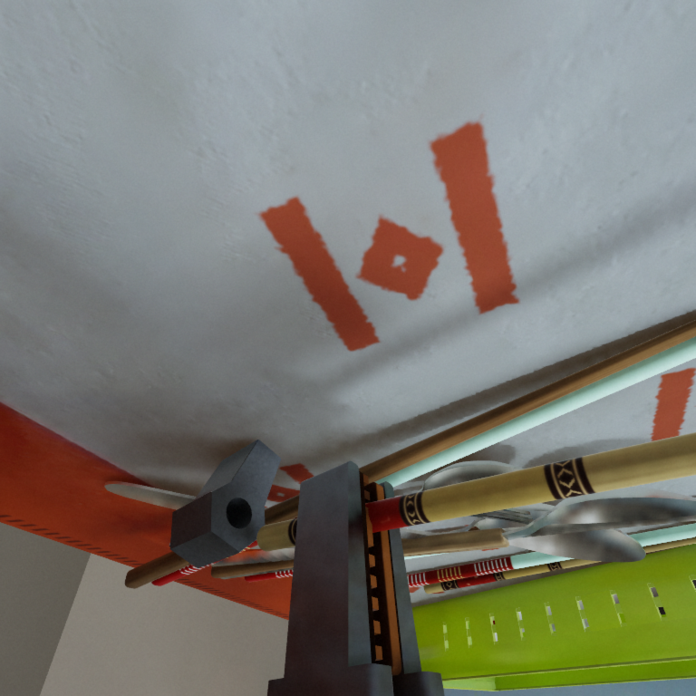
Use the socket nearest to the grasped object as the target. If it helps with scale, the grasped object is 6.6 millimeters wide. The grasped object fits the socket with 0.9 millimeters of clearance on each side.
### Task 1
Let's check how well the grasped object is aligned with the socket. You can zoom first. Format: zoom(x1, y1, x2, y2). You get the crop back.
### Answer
zoom(180, 490, 320, 630)
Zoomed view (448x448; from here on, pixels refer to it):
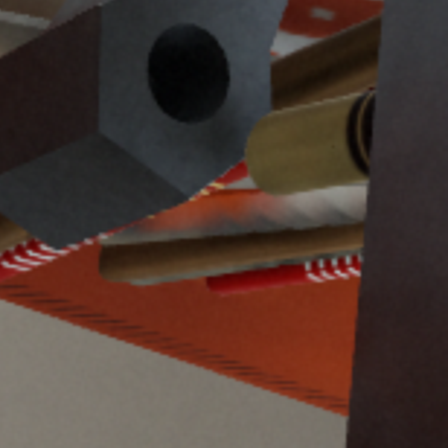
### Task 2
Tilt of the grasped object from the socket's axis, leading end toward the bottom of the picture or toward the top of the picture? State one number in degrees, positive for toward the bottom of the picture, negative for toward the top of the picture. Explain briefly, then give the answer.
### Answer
Leading end at [270, 155]
10 mm back along its center line: [353, 138]
If it were straight, that would be at [345, 126]
The difference has a component of 14.8 px toward the bottom of the picture
At about 12.99 px/mm, that's 14.8 / 12.99 = 1.1 mm
Its back end leans asin(1.1 / 10) = 6° that way, so its leading end points toward the top of the picture
=> -6
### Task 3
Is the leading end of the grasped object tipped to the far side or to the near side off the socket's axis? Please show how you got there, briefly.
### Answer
Leading end at [270, 155]
10 mm back along its center line: [353, 138]
If it were straight, that would be at [345, 126]
The difference has a component of 4.3 px to the far side
At about 9.58 px/mm, that's 4.3 / 9.58 = 0.4 mm
Its back end leans asin(0.4 / 10) = 2° that way, so its leading end points to the near side
=> near side
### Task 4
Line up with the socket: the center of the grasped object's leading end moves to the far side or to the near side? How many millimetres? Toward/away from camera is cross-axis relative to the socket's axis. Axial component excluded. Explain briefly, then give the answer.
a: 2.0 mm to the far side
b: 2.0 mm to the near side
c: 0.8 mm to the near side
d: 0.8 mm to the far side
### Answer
Leading end at [270, 155], socket at [189, 72]
Gap along the axis ≈ 4.5 mm
Pushed straight in, it lands at [238, 167]
Its miss has a component of 19.4 px to the far side
Scale that way ≈ 9.74 px/mm
Offset = 19.4 / 9.74 = 2.0 mm
=> b
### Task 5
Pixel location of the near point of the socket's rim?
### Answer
[149, 88]
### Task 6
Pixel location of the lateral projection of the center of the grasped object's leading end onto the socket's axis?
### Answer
[219, 58]
